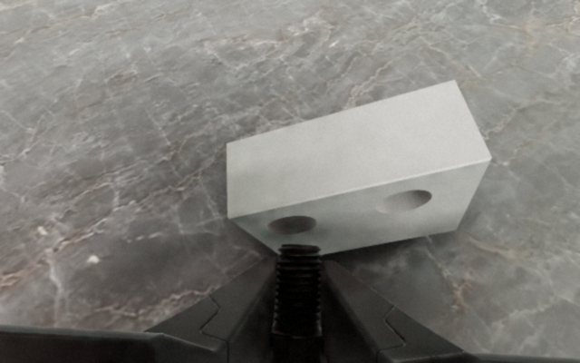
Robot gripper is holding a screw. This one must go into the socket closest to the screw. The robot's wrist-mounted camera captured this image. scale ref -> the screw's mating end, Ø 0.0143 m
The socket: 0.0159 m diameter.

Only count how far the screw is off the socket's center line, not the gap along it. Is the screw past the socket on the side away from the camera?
Yes
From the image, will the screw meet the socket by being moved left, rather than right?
Yes
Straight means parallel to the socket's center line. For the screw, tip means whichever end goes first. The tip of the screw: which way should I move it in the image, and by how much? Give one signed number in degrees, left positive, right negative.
10°
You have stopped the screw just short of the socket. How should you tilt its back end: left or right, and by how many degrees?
Right, 10°
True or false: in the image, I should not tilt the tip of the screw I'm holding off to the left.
False
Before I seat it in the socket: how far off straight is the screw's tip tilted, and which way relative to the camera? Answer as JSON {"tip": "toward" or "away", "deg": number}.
{"tip": "toward", "deg": 13}
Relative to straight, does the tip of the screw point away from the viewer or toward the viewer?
toward
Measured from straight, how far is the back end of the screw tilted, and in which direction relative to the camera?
13°, away from the camera
